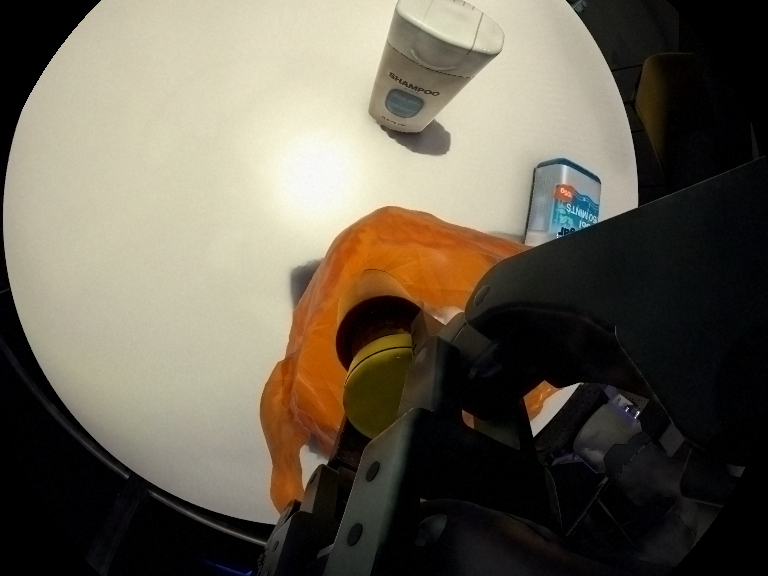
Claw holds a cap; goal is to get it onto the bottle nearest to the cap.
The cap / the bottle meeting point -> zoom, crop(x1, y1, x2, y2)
crop(340, 250, 490, 400)
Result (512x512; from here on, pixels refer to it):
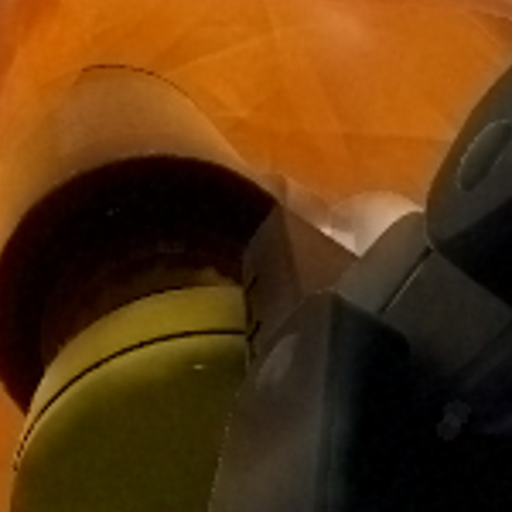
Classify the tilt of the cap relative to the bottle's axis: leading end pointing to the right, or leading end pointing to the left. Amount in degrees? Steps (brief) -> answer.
Leading end at [207, 450]
10 mm back along its center line: [213, 505]
If it were straight, that would be at [226, 503]
The difference has a component of 13.8 px to the left
At about 10.0 px/mm, that's 13.8 / 10.0 = 1.4 mm
Its tail end leans asin(1.4 / 10) = 8° that way, so its leading end points to the right
Answer: right, 8°
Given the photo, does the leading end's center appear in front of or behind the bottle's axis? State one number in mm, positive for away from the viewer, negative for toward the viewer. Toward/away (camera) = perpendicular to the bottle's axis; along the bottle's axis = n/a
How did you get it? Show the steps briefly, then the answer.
Leading end at [207, 450], bottle at [186, 405]
Gap along the axis ≈ 13.6 mm
Pushed straight on, it lands at [185, 391]
Its miss has a component of 13.8 px toward the viewer
Scale that way ≈ 6.89 px/mm
Offset = 13.8 / 6.89 = 2.0 mm
Answer: -2.0
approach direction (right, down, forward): [-0.14, -0.23, 0.96]
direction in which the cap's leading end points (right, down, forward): [0.00, -0.25, 0.97]
